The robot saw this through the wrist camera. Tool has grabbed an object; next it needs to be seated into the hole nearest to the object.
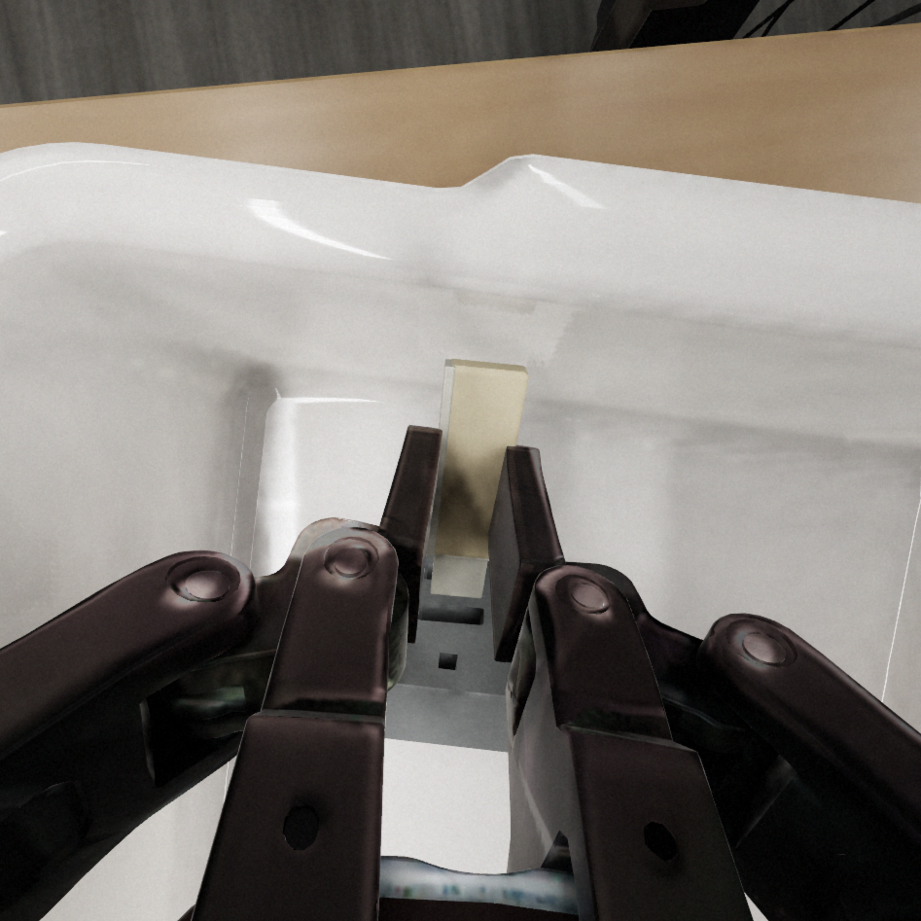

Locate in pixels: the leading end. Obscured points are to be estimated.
[456, 592]

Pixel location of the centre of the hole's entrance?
[451, 614]

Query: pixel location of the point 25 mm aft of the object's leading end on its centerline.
[467, 503]

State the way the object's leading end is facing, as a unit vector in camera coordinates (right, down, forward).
[-0.09, 0.86, 0.50]

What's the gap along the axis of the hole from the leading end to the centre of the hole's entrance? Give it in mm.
12 mm

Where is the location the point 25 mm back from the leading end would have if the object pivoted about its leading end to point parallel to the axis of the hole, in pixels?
[468, 507]

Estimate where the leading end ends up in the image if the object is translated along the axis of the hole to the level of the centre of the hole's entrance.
[450, 626]

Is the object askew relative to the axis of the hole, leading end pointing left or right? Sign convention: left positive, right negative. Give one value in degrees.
-0.7

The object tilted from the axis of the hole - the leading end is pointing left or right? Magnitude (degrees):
0.7° right

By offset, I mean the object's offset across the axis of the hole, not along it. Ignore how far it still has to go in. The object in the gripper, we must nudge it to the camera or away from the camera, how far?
Away from the camera, 4 mm.

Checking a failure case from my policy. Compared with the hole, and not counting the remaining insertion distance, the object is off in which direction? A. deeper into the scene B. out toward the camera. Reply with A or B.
B

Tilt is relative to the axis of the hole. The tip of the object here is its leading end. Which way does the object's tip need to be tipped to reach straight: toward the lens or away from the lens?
Away from the lens, by 3.1°.
